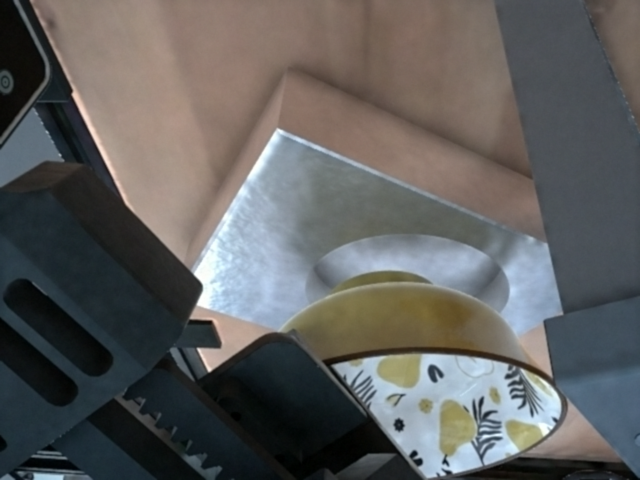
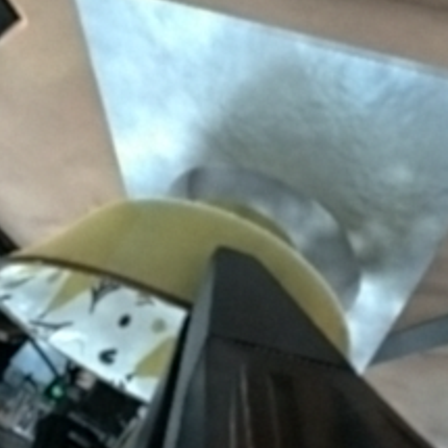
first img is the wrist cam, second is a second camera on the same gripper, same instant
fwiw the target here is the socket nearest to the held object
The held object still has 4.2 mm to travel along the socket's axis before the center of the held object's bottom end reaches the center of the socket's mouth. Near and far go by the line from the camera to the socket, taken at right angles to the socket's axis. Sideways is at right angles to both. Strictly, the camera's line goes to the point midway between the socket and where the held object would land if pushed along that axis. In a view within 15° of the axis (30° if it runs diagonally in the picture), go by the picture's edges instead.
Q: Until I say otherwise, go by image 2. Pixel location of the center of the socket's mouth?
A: [254, 256]
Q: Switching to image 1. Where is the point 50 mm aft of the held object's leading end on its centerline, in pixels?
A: [395, 416]
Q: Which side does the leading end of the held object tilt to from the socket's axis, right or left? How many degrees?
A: left, 7°
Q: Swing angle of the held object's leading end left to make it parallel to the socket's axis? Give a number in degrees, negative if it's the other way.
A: -7
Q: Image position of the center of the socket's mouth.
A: [405, 296]
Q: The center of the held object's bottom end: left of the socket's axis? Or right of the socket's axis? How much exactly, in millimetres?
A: left, 10 mm
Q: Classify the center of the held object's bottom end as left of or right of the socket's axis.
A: left
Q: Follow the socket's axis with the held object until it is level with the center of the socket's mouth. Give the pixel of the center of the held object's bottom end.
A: [381, 295]
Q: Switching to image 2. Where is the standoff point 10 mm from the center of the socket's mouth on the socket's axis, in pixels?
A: [243, 274]
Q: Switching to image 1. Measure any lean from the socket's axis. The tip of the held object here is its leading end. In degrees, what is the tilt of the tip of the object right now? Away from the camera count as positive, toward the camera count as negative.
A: +2°
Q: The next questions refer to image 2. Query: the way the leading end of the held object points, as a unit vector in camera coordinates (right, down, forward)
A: [0.36, -0.78, 0.52]
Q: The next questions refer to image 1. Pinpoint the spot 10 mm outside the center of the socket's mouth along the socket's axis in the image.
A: [405, 316]
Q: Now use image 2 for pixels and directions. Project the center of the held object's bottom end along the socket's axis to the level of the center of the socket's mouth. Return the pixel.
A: [243, 238]
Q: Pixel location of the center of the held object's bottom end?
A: [238, 245]
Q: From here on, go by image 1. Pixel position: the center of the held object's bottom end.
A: [381, 304]
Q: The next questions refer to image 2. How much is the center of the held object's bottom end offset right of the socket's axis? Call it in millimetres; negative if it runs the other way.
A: -8
